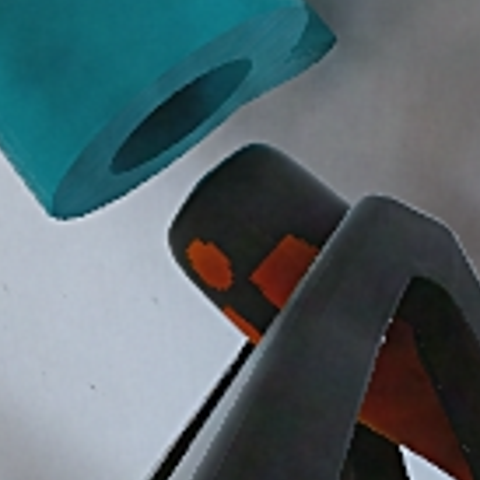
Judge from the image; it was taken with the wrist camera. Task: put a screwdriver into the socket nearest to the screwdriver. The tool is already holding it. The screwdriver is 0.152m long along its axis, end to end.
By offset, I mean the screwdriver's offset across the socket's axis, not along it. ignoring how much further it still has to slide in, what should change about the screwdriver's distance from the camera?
make it closer
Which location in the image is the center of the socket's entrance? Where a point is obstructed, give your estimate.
x=181, y=116
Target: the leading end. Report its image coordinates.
x=202, y=181
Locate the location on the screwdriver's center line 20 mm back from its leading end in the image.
x=303, y=273
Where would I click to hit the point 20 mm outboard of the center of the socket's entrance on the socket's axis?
x=269, y=224
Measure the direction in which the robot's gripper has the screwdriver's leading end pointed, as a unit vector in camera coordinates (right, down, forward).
[-0.74, -0.67, -0.06]
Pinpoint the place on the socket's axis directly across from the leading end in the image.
x=218, y=161
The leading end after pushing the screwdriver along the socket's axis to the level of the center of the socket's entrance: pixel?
x=167, y=138
